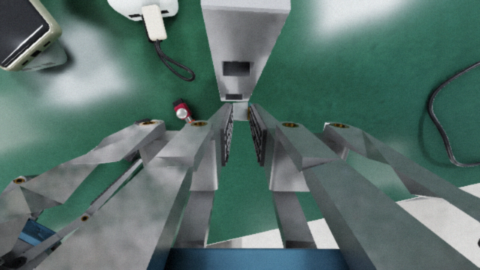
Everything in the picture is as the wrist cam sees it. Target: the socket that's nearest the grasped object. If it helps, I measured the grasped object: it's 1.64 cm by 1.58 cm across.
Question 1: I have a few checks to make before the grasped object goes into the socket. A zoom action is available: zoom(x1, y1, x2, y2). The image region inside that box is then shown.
zoom(190, 50, 290, 150)
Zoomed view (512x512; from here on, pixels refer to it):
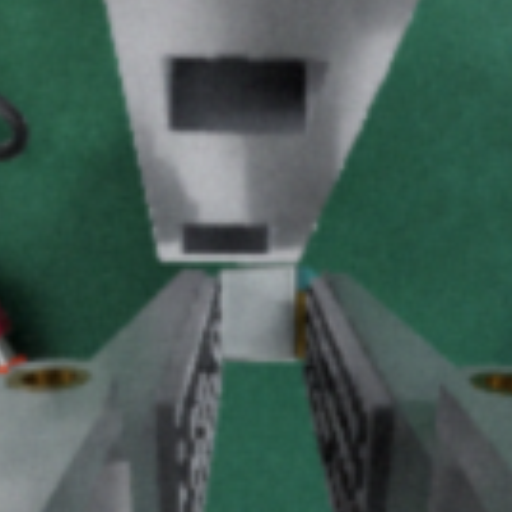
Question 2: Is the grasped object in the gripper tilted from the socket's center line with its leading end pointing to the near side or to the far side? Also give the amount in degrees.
10° to the near side
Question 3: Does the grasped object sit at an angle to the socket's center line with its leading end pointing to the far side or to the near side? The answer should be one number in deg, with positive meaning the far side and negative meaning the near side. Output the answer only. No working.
-10
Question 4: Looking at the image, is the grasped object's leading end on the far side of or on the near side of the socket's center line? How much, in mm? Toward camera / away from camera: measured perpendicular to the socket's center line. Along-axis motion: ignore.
Unclear from this view: somewhere between 10.0 mm to the near side and 1.0 mm to the far side. I'd look again from closer, or from another side.
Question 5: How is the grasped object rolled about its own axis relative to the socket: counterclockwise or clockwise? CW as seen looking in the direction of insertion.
counterclockwise
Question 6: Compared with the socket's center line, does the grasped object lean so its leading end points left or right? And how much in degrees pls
1° left
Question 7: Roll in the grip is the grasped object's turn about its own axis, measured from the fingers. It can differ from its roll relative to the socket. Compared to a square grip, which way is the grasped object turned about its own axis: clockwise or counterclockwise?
counterclockwise
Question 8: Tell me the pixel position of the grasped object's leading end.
[270, 269]
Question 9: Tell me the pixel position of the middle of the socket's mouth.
[227, 240]
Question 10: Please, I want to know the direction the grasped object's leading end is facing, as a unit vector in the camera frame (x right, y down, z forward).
[-0.03, -0.99, -0.13]
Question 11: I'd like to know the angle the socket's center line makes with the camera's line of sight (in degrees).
72
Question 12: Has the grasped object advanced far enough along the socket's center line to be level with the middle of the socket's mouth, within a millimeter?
no
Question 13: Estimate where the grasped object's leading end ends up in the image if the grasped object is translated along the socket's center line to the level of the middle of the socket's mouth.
[269, 231]
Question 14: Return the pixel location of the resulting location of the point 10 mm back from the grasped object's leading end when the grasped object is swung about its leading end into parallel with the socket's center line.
[270, 321]
